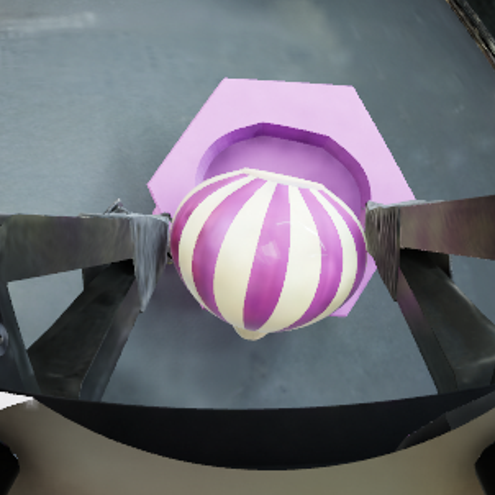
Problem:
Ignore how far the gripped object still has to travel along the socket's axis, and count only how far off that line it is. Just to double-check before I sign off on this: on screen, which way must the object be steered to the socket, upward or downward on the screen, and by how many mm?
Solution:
Upward, 19.2 mm

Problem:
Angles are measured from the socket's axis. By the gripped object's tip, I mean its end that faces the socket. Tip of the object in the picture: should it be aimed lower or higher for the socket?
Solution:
lower

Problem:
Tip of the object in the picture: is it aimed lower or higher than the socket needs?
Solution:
higher

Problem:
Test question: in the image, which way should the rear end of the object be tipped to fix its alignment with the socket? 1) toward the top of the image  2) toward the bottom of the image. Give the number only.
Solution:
1

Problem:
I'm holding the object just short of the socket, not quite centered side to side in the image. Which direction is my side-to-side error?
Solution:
Leftward.
